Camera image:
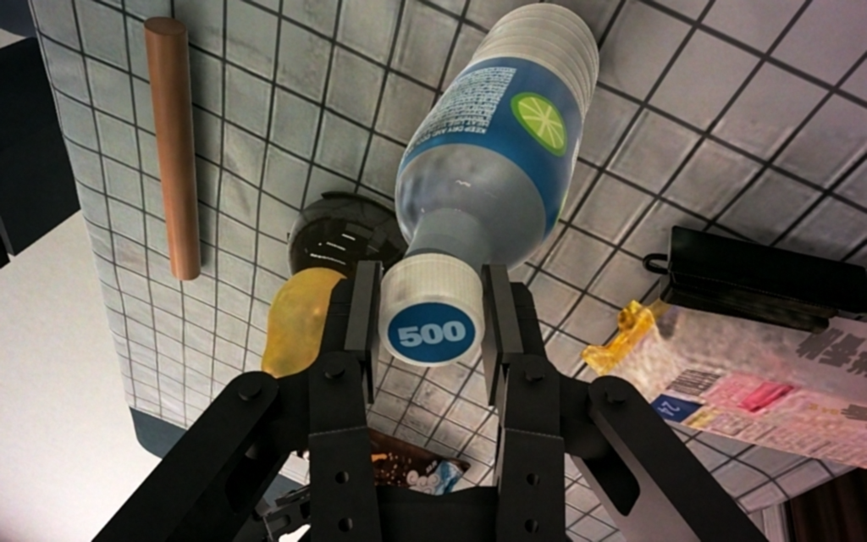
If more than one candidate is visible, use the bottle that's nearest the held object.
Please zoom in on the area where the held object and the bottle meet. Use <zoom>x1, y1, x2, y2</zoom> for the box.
<zoom>310, 170, 490, 350</zoom>
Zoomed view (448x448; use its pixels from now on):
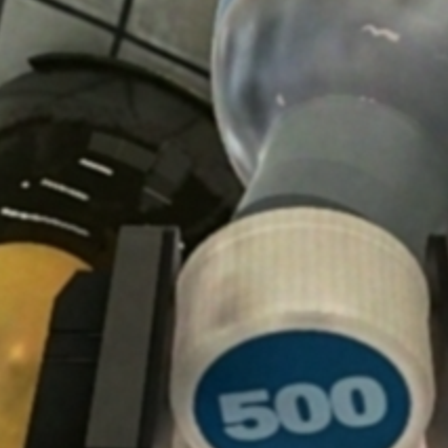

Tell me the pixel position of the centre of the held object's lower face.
(301, 306)

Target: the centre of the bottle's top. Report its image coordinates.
(315, 273)

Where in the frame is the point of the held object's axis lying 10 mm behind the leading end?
(302, 364)

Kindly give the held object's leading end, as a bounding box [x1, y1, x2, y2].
[174, 207, 428, 394]

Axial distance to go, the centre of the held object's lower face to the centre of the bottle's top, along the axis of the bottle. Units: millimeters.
6.3 mm

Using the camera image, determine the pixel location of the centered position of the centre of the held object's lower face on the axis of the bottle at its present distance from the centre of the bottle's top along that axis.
(299, 305)

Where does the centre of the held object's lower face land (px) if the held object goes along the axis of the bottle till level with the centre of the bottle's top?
(317, 273)

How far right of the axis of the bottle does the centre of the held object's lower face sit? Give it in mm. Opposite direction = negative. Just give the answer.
0.2

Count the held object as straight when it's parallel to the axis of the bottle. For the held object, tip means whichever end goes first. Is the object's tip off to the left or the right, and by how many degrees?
The left, 17°

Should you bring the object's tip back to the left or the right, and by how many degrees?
The right, 17°

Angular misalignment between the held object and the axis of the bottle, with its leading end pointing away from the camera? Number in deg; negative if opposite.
7

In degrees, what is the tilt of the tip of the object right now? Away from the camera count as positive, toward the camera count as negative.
+7°

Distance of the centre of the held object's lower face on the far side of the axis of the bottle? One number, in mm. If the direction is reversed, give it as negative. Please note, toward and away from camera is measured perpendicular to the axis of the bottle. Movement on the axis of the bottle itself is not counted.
-0.1

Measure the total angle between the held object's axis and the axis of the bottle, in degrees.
18°
